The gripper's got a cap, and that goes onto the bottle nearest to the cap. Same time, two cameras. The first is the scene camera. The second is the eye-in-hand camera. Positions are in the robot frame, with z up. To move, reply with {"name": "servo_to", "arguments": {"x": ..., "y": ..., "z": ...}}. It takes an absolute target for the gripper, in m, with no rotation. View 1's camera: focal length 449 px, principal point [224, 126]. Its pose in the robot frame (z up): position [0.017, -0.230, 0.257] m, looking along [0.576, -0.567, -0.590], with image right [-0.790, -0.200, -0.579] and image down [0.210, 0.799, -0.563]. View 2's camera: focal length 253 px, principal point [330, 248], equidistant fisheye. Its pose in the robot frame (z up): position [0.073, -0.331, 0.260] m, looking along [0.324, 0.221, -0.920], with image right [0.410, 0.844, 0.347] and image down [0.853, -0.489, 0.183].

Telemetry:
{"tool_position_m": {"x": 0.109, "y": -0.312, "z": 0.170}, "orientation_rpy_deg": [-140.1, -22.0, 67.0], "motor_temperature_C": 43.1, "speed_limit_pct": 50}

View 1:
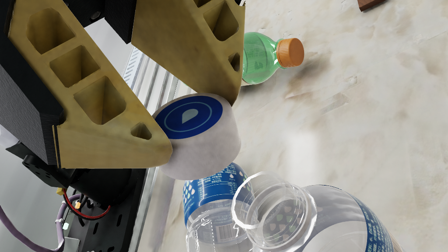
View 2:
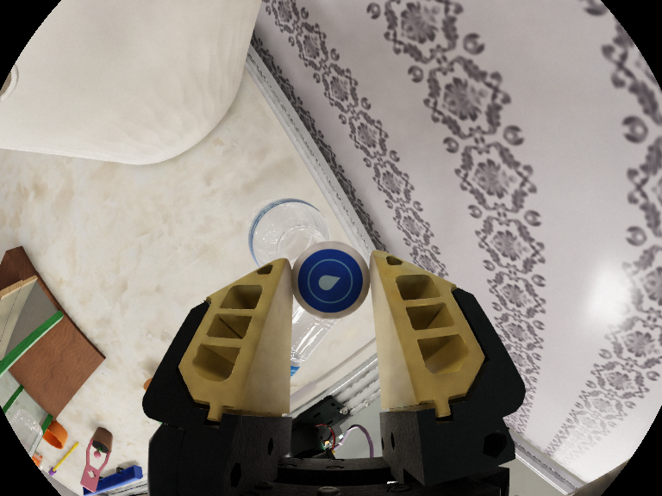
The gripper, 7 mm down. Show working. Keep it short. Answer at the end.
Now at {"x": 0.109, "y": -0.312, "z": 0.170}
Move by {"x": 0.000, "y": 0.000, "z": -0.007}
x: 0.109 + 0.000 = 0.109
y: -0.312 + 0.000 = -0.312
z: 0.170 - 0.007 = 0.163
Final answer: {"name": "servo_to", "arguments": {"x": 0.109, "y": -0.312, "z": 0.163}}
